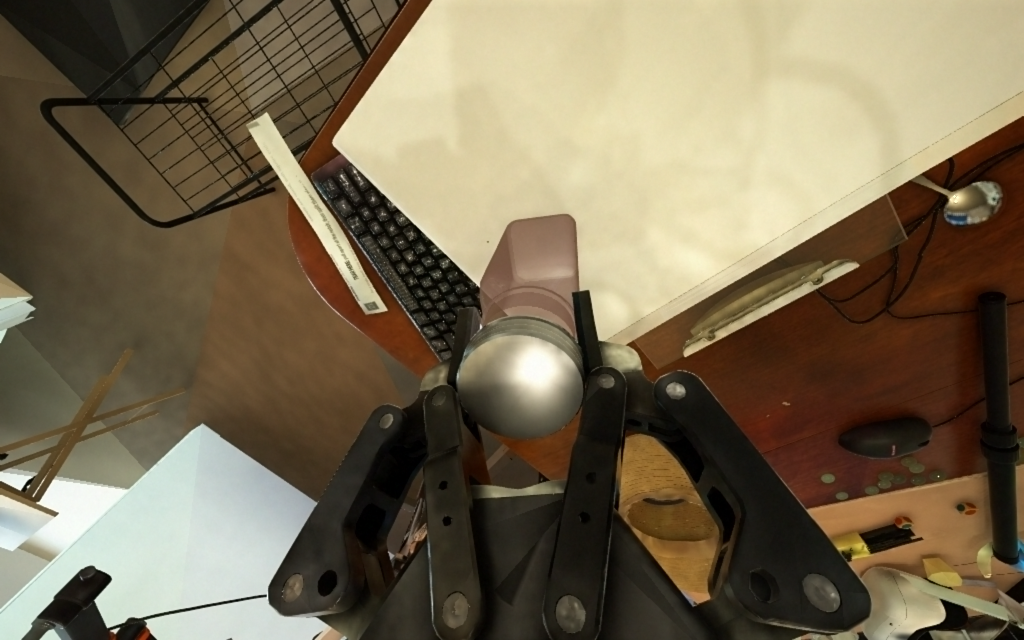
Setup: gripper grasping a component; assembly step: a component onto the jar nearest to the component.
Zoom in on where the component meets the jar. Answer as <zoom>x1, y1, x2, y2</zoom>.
<zoom>420, 260, 630, 470</zoom>
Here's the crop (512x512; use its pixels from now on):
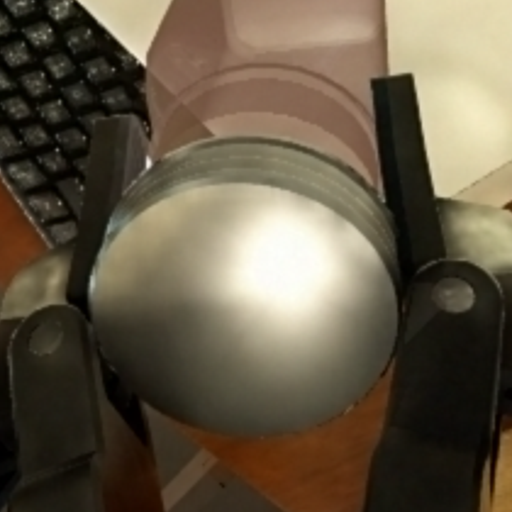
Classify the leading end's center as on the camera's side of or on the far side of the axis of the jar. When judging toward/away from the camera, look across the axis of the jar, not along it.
far side
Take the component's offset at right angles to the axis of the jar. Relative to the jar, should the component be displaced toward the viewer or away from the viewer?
Toward the viewer
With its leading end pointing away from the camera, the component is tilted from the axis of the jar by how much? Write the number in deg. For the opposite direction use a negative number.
7
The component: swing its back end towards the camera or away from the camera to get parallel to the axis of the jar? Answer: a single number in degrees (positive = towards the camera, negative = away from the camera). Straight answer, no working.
-7
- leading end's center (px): (252, 270)
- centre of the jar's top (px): (257, 217)
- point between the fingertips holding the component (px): (260, 121)
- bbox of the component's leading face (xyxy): [105, 132, 405, 389]
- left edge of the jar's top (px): (137, 204)
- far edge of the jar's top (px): (248, 307)
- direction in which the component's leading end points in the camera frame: [0.10, -0.43, 0.90]
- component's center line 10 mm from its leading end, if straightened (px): (247, 319)
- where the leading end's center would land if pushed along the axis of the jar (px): (256, 226)
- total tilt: 7 degrees
